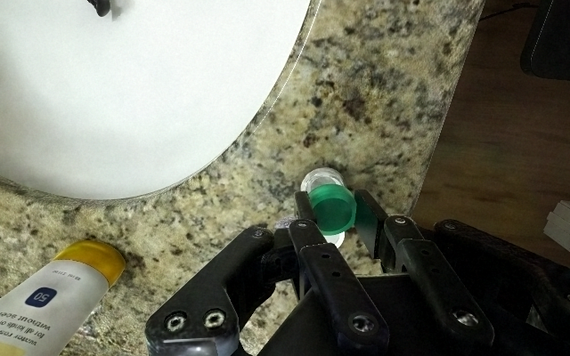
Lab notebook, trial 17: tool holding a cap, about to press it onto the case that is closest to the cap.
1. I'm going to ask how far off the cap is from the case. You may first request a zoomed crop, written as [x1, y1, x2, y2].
[280, 130, 400, 250]
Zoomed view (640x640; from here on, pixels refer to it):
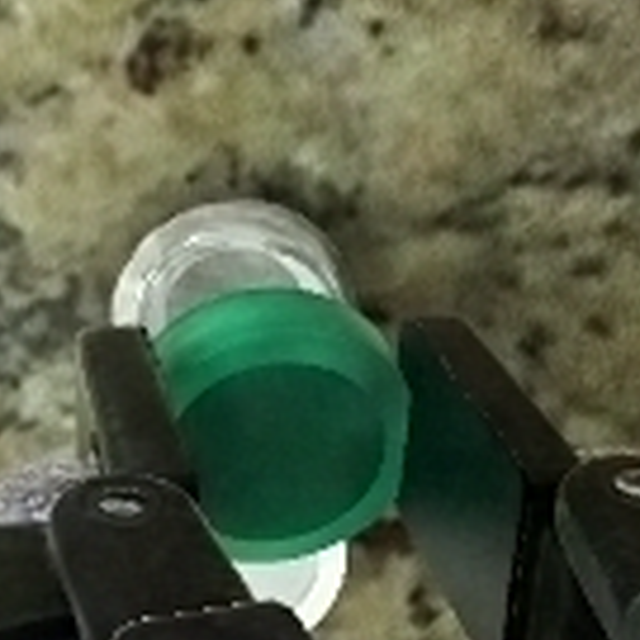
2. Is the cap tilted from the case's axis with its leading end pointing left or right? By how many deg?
Left, 3°
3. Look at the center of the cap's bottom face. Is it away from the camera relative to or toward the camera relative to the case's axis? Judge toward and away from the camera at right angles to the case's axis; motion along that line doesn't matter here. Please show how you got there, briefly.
Leading end at (259, 404), case at (239, 336)
Gap along the axis ≈ 28.3 mm
Pushed straight on, it lands at (236, 299)
Its miss has a component of 36.8 px toward the camera
Scale that way ≈ 7.14 px/mm
Offset = 36.8 / 7.14 = 5.2 mm
Final answer: Toward
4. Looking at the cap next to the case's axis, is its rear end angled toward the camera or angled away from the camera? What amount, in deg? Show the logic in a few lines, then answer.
If it were straight, the cap would be seen about 29° from end-on
It's seen about 37° from end-on
Its rear end leans 37 - 29 = 8° away from the camera, so its leading end points toward the camera
Final answer: Away, 8°
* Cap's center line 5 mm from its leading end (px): (267, 432)
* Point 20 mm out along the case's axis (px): (255, 410)
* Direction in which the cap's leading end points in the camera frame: [-0.06, -0.50, 0.86]
